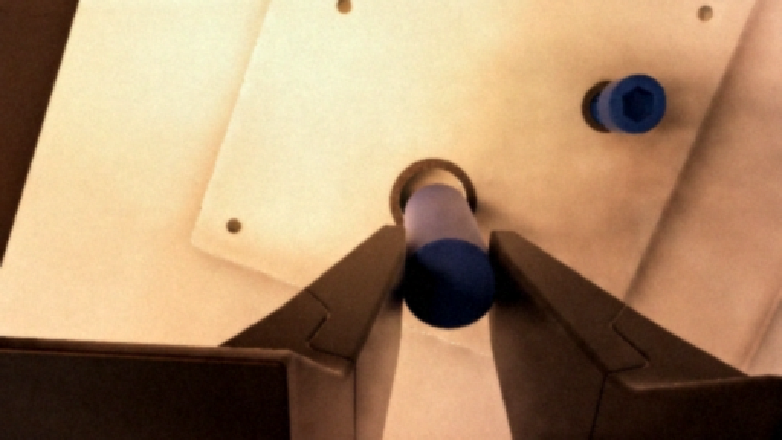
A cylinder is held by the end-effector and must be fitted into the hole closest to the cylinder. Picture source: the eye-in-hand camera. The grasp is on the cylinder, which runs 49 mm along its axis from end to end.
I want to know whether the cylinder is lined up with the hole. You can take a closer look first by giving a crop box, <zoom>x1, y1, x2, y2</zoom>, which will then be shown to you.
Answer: <zoom>320, 140, 500, 320</zoom>
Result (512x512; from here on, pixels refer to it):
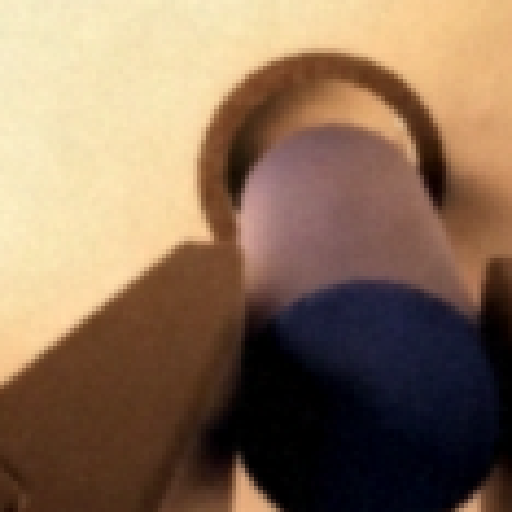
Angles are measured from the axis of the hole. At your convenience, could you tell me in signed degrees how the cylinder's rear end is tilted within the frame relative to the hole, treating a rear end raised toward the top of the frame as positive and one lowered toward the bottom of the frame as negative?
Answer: -6.1°
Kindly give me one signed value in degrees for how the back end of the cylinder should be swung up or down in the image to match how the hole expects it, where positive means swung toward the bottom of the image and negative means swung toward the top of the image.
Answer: -6.1°
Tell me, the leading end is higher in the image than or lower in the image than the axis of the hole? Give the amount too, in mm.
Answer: Lower, 2.5 mm
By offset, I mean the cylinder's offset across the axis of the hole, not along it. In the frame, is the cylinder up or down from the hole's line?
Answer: It's down from the line in the frame.
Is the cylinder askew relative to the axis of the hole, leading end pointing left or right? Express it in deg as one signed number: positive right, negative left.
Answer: 1.3
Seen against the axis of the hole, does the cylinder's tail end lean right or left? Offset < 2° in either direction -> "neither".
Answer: neither
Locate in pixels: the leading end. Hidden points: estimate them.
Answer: (334, 214)
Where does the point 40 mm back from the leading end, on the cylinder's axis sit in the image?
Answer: (362, 364)
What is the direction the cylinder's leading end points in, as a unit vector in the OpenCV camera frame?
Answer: [0.03, -0.24, 0.97]
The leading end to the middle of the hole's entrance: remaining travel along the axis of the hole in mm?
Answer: Can't tell exactly when looking along the axis: roughly 3 to 20 mm. A look from the side would settle it.
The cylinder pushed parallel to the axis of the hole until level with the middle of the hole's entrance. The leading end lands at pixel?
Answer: (328, 204)
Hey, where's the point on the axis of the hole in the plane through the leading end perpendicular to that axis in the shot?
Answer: (326, 184)
